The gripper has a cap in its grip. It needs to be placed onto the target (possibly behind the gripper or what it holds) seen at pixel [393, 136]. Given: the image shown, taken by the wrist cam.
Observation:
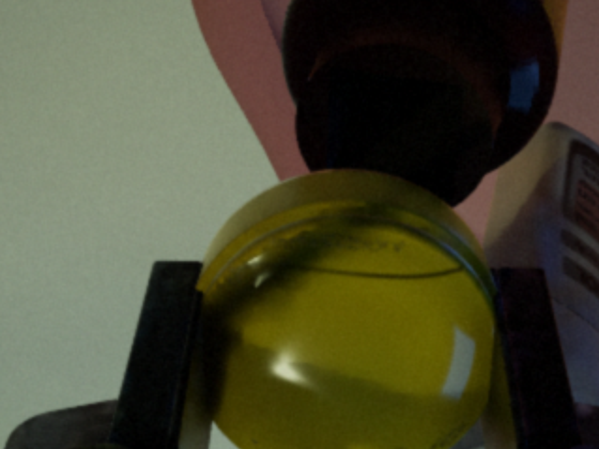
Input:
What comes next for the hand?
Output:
Tilt the cap's tail end 10° to the left and 10° away from the viewer, pivoting on its leading end. Shift the cap 3.6 mm toward the viewer. Then slide it straight on.

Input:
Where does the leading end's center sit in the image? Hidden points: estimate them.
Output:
[345, 305]

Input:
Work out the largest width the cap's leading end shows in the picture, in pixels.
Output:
297 px

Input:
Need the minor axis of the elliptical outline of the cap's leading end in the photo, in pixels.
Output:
257 px

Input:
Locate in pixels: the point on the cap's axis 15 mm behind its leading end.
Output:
[347, 365]

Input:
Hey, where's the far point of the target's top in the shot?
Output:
[366, 215]

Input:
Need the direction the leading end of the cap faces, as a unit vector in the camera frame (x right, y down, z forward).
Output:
[-0.07, -0.51, 0.86]

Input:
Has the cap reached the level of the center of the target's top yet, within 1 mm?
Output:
No

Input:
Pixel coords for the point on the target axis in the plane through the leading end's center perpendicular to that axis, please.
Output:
[343, 282]

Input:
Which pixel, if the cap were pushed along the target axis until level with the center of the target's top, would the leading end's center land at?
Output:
[394, 158]

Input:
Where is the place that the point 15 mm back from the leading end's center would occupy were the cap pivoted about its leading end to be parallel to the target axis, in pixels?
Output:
[322, 376]
